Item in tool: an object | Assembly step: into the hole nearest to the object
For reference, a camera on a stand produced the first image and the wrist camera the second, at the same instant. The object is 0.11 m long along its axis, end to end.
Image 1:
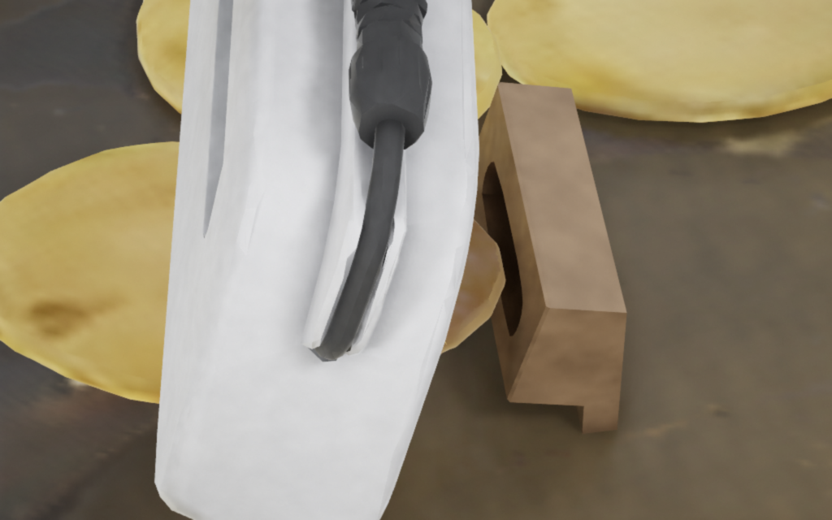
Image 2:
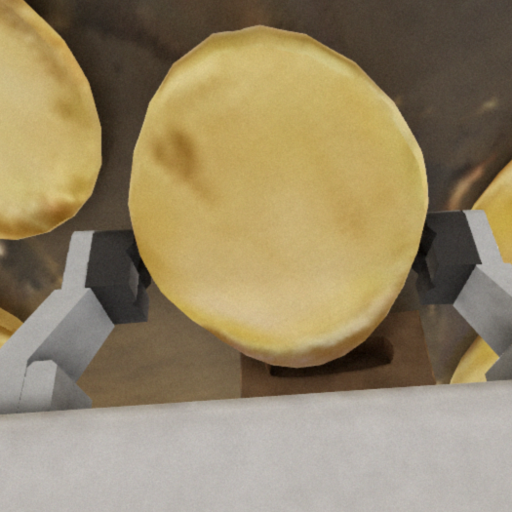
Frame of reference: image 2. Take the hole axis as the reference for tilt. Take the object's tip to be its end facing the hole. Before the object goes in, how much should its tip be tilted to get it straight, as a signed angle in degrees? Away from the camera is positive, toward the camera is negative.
+5°
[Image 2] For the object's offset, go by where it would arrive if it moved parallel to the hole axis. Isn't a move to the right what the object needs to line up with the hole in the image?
Yes
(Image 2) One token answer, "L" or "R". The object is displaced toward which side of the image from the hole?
L
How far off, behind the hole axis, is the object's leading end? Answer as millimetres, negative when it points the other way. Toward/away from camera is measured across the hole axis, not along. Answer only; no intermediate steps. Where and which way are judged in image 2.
0
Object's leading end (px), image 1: (502,268)
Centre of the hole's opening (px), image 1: (502,245)
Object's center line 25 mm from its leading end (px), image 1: (382,267)
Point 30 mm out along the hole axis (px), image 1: (361,235)
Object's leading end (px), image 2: (307,359)
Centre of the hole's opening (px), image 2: (328,356)
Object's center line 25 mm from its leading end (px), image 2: (300,318)
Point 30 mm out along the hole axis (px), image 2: (323,314)
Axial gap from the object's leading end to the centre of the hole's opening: 1 mm
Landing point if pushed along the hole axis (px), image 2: (307,361)
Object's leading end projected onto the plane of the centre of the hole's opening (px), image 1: (508,268)
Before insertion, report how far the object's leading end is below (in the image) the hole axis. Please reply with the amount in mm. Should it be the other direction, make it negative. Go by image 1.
5
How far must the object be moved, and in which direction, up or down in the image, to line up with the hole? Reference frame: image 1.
5 mm up
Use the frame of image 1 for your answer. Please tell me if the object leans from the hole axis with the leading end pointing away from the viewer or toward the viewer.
Toward
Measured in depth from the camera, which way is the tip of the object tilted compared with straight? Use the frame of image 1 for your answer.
Toward the camera
